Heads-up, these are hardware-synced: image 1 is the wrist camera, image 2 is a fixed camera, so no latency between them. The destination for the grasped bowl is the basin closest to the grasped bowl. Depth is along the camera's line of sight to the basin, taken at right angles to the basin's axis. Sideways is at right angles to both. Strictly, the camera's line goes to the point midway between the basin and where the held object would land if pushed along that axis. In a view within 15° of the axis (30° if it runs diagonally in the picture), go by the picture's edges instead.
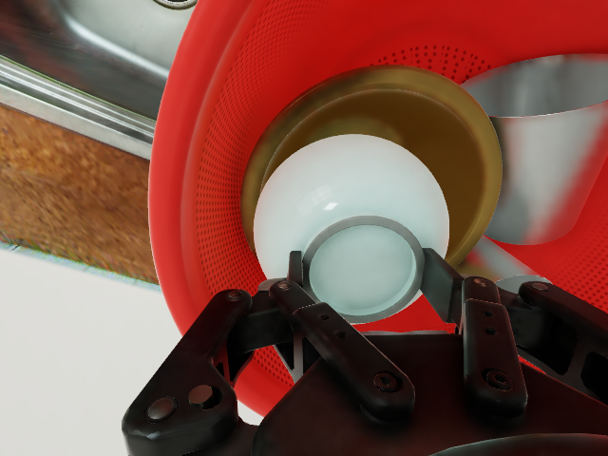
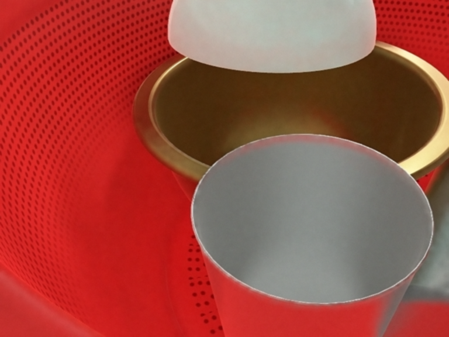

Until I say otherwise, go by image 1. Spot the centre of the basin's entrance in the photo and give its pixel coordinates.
(372, 212)
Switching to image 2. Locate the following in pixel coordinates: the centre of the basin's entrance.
(291, 89)
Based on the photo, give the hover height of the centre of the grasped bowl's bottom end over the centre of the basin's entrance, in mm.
25.5
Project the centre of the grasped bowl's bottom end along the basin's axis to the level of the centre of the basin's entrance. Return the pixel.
(269, 74)
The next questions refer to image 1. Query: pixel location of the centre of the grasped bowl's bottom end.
(347, 230)
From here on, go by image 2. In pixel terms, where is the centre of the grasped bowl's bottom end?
(269, 37)
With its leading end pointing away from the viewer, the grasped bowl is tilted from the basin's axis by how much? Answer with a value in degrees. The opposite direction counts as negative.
-7
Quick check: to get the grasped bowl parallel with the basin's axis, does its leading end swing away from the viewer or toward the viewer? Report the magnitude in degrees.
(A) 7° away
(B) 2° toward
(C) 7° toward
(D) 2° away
A
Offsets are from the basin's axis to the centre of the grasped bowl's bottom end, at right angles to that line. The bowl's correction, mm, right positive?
14.2 mm
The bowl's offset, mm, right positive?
-14.2 mm
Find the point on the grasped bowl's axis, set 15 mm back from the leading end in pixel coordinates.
(271, 12)
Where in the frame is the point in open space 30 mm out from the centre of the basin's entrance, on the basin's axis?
(293, 43)
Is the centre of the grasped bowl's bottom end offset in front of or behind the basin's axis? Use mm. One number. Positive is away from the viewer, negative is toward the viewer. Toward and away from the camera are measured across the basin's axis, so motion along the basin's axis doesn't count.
19.9
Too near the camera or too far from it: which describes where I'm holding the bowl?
Too far from it.
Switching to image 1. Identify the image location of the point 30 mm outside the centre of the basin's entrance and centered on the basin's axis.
(384, 232)
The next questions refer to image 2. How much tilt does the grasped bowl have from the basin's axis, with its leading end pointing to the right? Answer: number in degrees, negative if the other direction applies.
-2
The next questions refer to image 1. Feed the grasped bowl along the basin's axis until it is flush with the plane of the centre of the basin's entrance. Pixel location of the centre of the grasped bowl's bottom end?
(340, 212)
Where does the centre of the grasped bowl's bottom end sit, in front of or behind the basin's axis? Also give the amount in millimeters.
12.0 mm in front
